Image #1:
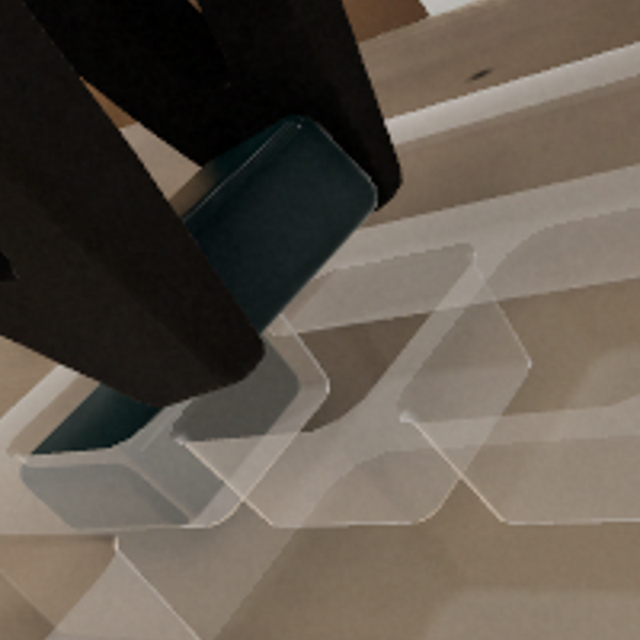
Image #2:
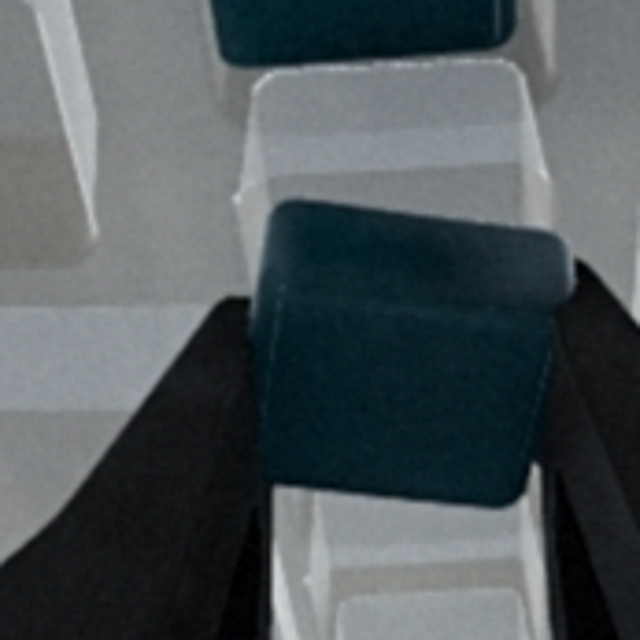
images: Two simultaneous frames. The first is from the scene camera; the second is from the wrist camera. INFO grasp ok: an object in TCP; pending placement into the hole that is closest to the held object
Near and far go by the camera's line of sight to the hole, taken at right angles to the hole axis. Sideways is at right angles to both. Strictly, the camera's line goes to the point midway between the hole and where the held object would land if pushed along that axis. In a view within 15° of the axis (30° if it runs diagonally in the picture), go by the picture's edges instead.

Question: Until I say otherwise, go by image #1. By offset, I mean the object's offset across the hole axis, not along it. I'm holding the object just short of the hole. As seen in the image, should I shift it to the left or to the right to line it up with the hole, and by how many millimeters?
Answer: To the right, 1.5 mm
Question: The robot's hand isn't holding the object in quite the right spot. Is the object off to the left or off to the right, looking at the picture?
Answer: It's off to the left.
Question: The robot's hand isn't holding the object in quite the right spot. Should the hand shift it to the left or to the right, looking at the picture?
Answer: It should shift it to the right.
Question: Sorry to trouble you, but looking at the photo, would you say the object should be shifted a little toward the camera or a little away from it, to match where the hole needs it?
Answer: toward
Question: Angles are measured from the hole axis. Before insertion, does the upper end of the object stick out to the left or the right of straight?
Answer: left
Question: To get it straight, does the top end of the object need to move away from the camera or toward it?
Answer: Toward
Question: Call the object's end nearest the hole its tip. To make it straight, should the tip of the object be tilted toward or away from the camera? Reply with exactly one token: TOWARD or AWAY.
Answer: AWAY
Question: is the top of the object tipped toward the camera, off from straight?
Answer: no
